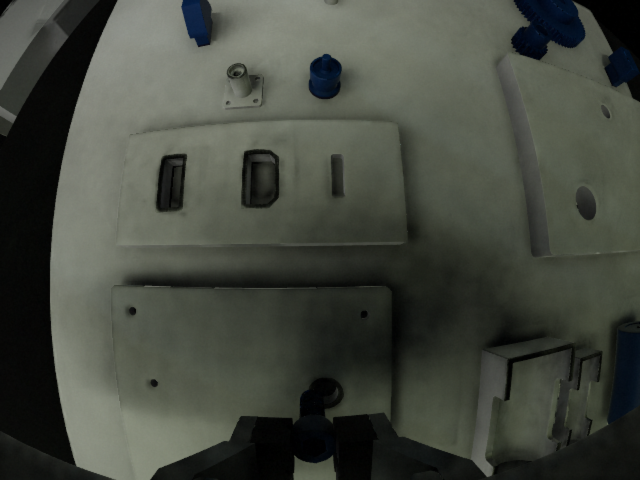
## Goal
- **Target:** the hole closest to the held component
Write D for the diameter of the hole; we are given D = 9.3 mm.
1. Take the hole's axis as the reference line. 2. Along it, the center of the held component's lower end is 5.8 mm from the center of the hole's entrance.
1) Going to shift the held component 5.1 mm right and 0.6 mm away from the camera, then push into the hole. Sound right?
Not yet. Tilt the held component's back end 9° toward the camera, pivoting on its leading end. Then make that move, and push it straight in.
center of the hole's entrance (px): [325, 393]
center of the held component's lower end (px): [311, 398]
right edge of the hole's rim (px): [338, 392]
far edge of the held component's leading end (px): [312, 407]
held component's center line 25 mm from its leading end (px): [313, 441]
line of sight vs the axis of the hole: 21°
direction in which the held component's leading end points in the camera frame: [-0.04, -0.02, 1.00]
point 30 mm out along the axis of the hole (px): [330, 429]
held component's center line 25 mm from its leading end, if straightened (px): [311, 430]
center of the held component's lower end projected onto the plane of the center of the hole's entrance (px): [311, 392]
